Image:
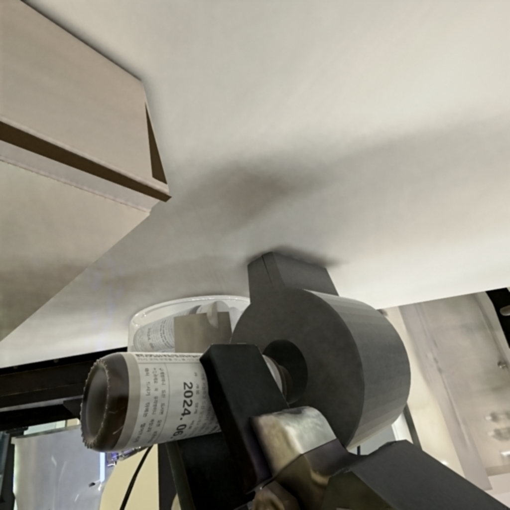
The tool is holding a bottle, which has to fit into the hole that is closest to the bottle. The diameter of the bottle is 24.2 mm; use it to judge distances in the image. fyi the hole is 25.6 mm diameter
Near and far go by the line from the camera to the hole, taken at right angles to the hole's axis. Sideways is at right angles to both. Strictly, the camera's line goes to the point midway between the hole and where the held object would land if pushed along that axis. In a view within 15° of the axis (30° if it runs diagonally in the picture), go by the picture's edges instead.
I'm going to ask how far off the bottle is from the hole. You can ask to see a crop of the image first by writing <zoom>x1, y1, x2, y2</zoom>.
<zoom>10, 200, 320, 510</zoom>
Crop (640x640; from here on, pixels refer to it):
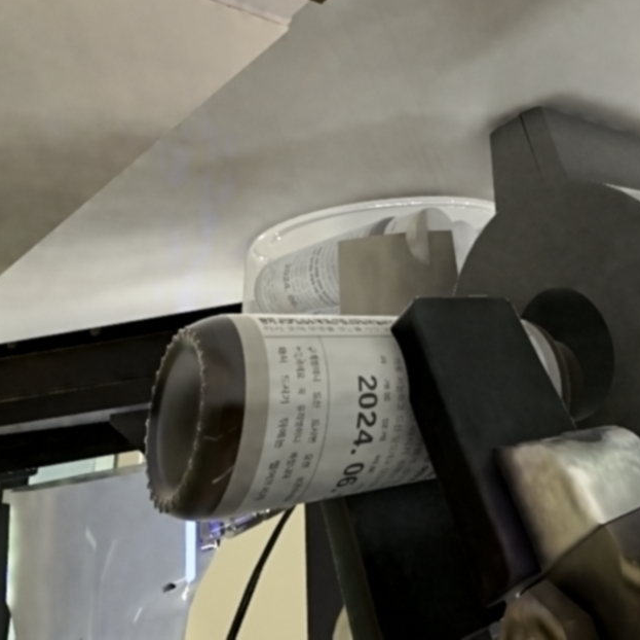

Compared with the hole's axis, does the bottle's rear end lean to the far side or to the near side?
far side

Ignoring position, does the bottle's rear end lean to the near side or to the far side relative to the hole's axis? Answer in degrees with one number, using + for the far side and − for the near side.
2.9

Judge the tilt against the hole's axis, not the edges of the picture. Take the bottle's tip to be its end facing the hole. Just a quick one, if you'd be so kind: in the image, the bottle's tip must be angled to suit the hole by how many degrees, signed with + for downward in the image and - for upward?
-3.5°
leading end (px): (552, 383)
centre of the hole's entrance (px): (561, 352)
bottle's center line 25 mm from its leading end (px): (454, 391)
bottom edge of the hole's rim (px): (573, 421)
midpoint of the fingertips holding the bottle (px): (405, 358)
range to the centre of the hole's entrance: 13.6 cm
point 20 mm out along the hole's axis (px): (493, 361)
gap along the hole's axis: 3.3 mm
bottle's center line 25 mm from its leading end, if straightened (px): (460, 400)
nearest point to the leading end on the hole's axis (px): (551, 353)
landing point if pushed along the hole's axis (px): (562, 381)
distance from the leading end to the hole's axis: 5.5 mm
